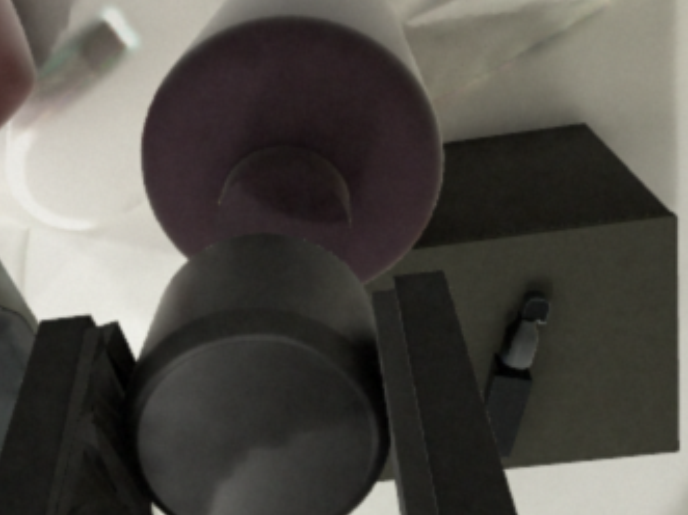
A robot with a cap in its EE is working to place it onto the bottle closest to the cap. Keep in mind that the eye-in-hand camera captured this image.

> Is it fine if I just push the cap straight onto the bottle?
Not yet. Tilt the cap's tail end 5.1° away from the camera, pivoting on its leading end. Move the cap 3 mm towards the camera. Then push it straight on.

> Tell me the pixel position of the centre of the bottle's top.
[281, 232]

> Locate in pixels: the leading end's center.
[265, 332]

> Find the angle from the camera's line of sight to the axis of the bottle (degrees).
30.5°

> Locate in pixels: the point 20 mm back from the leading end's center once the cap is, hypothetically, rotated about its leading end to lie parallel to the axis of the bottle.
[250, 435]

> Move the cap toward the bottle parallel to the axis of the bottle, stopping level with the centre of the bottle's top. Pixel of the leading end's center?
[278, 246]
